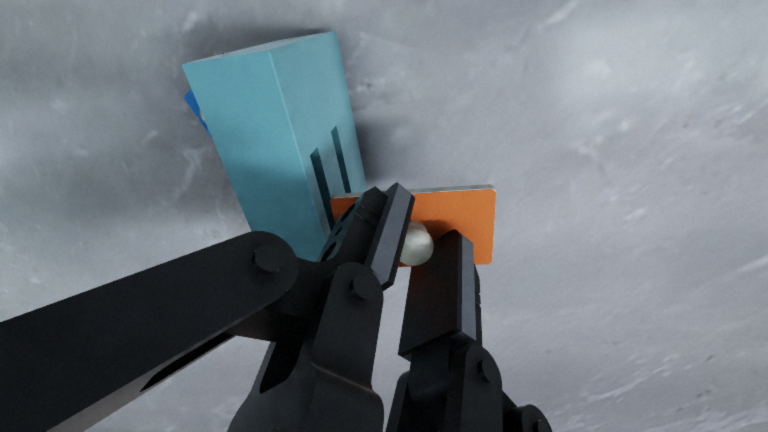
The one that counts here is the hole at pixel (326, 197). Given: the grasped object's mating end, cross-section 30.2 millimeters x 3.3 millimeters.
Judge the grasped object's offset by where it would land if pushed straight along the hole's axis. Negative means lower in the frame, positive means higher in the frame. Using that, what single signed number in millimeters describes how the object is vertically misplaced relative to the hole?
-12.9 mm

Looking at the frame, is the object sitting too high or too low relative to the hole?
Too low

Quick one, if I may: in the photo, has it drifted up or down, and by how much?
Down, 12.9 mm

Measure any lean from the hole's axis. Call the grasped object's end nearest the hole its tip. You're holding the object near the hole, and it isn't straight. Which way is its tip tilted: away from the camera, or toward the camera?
toward

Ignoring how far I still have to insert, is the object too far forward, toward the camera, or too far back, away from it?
It's too far back.

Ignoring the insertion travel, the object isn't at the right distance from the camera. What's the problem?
It's too far from the camera.
